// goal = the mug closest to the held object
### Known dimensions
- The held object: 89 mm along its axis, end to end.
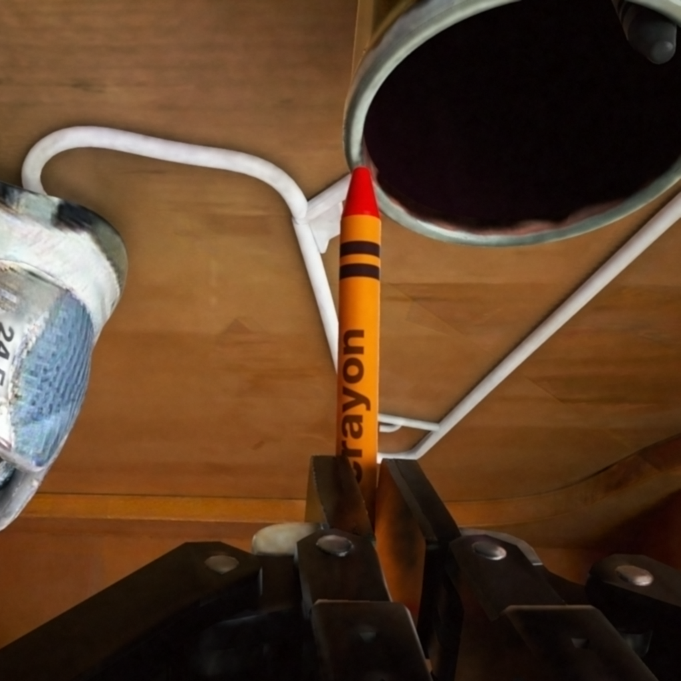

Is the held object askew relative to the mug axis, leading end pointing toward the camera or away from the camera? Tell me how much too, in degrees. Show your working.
If it were straight, the held object would be seen about 49° from end-on
It's seen about 68° from end-on
Its back end leans 68 - 49 = 19° away from the camera, so its leading end points toward the camera
=> toward, 19°

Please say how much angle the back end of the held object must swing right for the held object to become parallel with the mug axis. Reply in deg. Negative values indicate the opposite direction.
+3

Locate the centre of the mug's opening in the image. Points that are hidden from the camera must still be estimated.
[526, 139]

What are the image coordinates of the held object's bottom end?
[361, 168]

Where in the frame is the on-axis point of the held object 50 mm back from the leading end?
[356, 411]

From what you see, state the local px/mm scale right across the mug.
5.2

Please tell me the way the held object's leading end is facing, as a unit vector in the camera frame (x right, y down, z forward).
[0.03, -0.99, 0.10]

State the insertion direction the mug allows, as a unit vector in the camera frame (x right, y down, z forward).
[0.06, -0.91, 0.42]

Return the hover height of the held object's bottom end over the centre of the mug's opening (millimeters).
6.5 mm

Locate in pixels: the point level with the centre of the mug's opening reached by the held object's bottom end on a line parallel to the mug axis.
[361, 143]
